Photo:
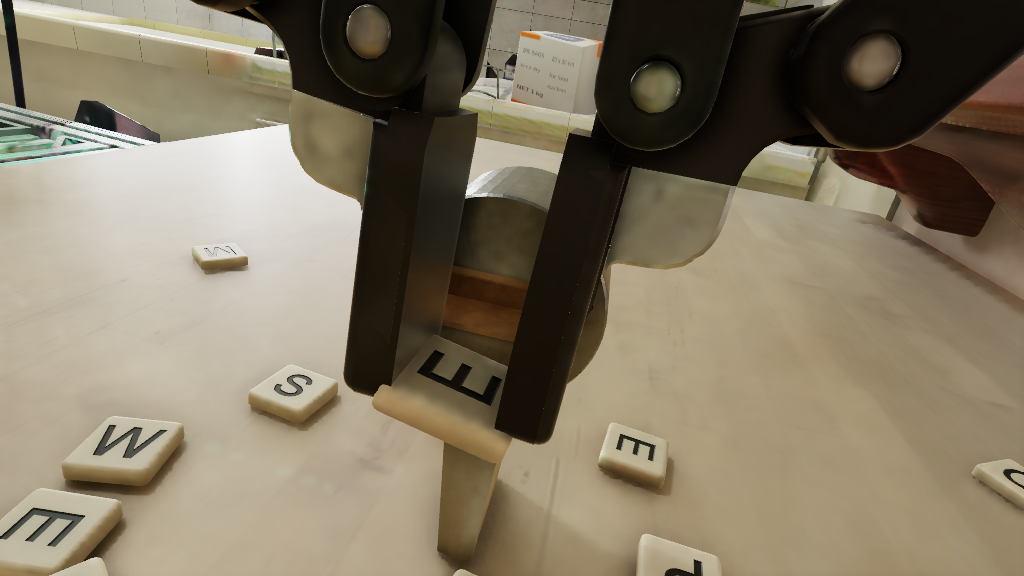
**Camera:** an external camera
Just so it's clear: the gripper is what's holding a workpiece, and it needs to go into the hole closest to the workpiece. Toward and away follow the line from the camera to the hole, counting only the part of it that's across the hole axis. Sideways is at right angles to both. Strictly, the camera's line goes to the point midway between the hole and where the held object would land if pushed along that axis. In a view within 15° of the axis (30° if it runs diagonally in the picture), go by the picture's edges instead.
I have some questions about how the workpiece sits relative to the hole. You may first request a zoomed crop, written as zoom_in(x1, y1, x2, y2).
zoom_in(340, 250, 590, 500)
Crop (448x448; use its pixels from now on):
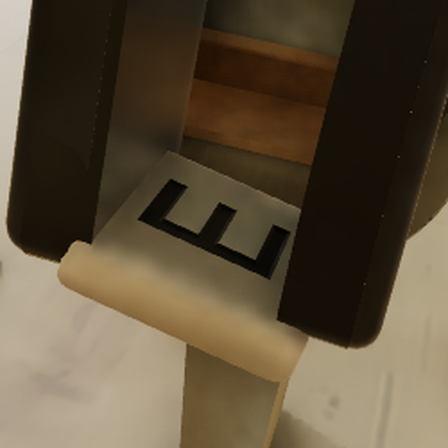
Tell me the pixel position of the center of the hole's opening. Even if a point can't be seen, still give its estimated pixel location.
(274, 101)
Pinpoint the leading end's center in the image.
(241, 201)
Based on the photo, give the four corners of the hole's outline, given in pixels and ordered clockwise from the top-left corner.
(163, 30), (402, 83), (383, 171), (154, 117)
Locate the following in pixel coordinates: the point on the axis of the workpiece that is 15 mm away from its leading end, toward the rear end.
(192, 284)
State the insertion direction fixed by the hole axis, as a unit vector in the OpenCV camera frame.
[0.19, -0.36, 0.91]
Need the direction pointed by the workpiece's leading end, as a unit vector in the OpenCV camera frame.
[0.18, -0.29, 0.94]
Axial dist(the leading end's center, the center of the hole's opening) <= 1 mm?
No
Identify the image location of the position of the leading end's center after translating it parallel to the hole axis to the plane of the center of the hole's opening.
(275, 136)
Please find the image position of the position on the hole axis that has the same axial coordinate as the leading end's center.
(238, 162)
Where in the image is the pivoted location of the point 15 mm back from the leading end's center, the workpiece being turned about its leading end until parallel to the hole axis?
(191, 298)
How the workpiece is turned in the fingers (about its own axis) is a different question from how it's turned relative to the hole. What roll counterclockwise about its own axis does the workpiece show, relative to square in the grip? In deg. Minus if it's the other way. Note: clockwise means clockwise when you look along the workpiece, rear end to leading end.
-9.5
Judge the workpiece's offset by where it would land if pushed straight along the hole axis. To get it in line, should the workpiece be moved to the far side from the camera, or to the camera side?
To the camera side, 3.4 mm.
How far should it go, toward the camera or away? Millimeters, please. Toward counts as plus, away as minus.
+3.4 mm
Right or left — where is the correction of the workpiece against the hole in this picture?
Left
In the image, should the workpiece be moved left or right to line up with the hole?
Left
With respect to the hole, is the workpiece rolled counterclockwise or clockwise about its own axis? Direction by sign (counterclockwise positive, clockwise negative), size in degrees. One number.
-11.5
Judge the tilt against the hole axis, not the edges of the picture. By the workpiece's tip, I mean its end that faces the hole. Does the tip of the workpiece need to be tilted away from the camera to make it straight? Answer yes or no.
no
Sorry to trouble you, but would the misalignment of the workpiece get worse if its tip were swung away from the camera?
Yes
